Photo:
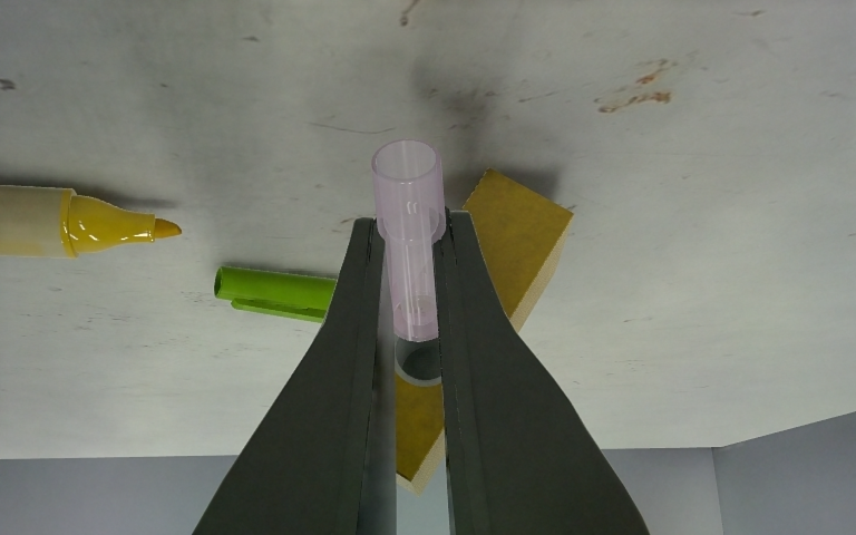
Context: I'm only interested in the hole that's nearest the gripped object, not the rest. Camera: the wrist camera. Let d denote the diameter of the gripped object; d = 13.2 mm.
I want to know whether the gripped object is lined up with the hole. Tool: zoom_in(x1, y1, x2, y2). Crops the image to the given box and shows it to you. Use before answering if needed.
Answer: zoom_in(330, 90, 660, 420)
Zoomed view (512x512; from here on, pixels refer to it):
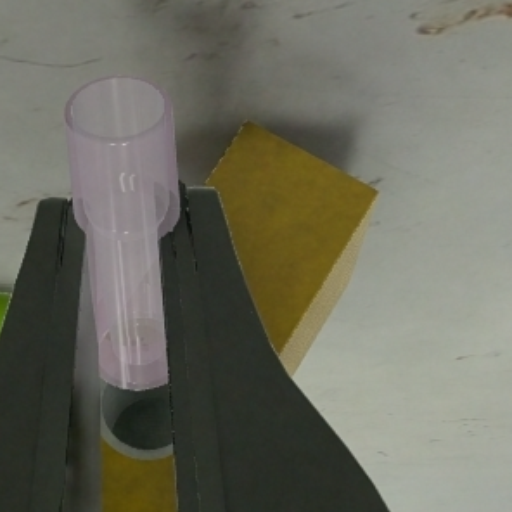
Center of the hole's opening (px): (148, 404)
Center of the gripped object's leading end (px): (139, 351)
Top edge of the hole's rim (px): (148, 359)
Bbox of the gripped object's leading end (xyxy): [88, 313, 190, 391]
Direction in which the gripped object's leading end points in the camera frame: [0.05, 0.69, 0.72]

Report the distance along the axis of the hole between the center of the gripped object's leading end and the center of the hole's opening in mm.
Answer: Unclear from nearly end-on: probably 15 to 36 mm. A look from the side would help.
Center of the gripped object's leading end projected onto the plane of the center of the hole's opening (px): (147, 404)
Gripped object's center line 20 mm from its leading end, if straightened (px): (132, 303)

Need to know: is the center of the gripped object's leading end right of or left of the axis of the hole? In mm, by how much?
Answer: 0.1 mm left

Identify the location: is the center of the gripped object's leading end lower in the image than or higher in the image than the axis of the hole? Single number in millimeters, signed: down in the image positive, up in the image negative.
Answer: 0.0

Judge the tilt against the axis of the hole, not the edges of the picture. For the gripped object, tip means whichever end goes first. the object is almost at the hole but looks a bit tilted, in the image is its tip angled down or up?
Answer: its tip is angled down.

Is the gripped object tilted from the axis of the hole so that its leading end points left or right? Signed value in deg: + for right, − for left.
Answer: 1.3
